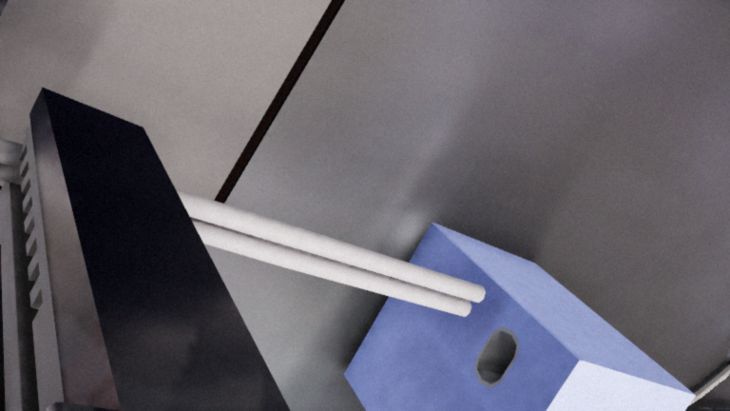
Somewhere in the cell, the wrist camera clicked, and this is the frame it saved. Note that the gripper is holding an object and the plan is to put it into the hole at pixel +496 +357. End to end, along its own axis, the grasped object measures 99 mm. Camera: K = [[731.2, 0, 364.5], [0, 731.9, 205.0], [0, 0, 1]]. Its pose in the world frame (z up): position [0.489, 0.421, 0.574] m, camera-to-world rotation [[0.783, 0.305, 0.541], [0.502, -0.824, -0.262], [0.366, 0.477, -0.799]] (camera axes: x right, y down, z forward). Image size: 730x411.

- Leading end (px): (474, 301)
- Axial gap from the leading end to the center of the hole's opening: 7.0 mm
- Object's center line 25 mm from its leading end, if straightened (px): (361, 264)
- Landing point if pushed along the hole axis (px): (501, 310)
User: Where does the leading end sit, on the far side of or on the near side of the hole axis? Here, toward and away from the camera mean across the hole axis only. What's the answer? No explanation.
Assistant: Far side
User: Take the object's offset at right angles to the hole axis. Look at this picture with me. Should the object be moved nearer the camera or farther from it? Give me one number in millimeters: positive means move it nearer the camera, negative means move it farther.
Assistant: +1.8 mm
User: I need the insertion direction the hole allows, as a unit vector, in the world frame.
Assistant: [1.00, 0.00, 0.00]
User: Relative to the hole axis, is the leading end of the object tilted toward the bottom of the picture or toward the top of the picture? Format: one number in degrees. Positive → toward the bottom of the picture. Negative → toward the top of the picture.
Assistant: -1
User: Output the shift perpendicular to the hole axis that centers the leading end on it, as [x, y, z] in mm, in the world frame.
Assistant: [0.0, -6.5, 5.2]
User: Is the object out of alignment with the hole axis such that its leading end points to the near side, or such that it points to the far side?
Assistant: Far side
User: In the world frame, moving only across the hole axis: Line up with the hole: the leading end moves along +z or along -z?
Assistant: +z
